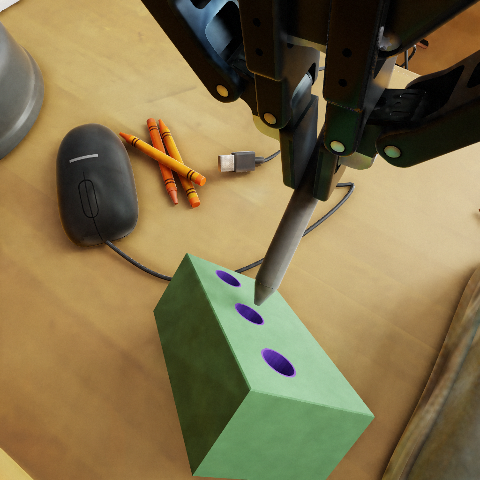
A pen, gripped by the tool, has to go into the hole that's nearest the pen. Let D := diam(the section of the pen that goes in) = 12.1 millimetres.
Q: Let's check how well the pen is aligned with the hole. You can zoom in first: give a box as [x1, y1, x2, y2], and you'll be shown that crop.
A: [190, 200, 340, 350]
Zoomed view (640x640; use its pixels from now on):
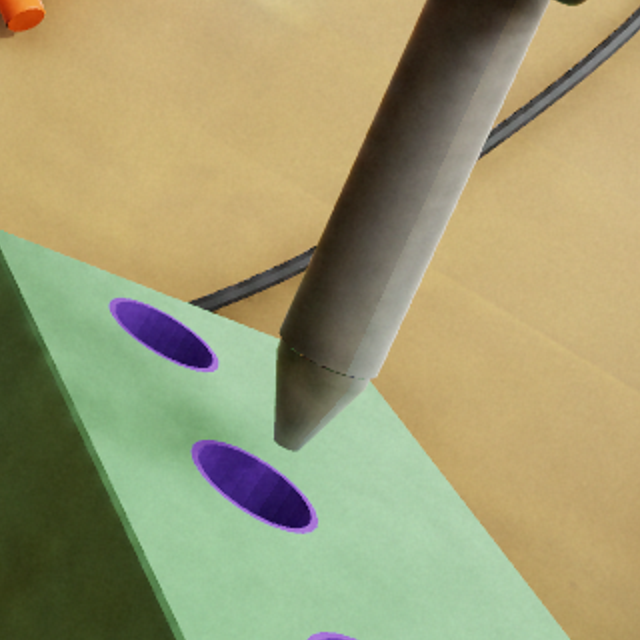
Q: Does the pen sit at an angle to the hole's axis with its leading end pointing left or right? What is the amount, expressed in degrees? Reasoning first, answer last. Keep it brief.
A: Leading end at [284, 448]
50 mm back along its center line: [466, 46]
If it were straight, that would be at [523, 76]
The difference has a component of 63.8 px left
At about 9.32 px/mm, that's 63.8 / 9.32 = 6.8 mm
Its rear end leans asin(6.8 / 50) = 8° that way, so its leading end points right
=> right, 8°
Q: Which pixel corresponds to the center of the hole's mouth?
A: [254, 485]
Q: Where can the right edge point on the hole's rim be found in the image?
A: [310, 522]
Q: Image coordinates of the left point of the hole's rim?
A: [199, 448]
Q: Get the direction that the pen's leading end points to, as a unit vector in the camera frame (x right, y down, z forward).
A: [-0.39, 0.90, 0.19]
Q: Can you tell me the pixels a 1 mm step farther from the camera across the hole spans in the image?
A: 3.2
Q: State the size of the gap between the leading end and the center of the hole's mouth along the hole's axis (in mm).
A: 5.6 mm
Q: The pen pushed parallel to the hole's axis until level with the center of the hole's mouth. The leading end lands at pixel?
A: [259, 487]
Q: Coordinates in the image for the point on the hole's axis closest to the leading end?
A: [279, 446]
